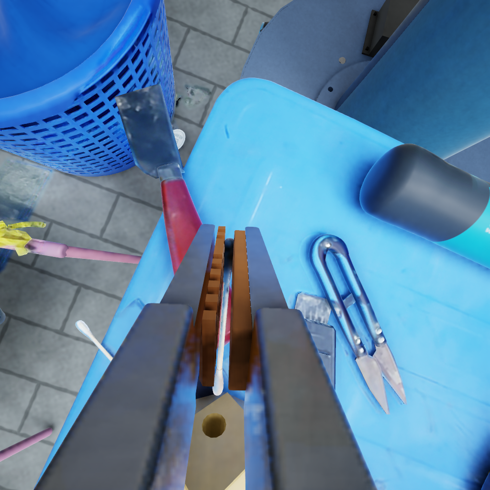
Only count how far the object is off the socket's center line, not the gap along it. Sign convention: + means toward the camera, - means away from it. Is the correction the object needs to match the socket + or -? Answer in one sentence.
The correction is +.
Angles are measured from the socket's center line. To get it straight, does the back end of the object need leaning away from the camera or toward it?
Away from the camera
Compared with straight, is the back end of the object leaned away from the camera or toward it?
Toward the camera
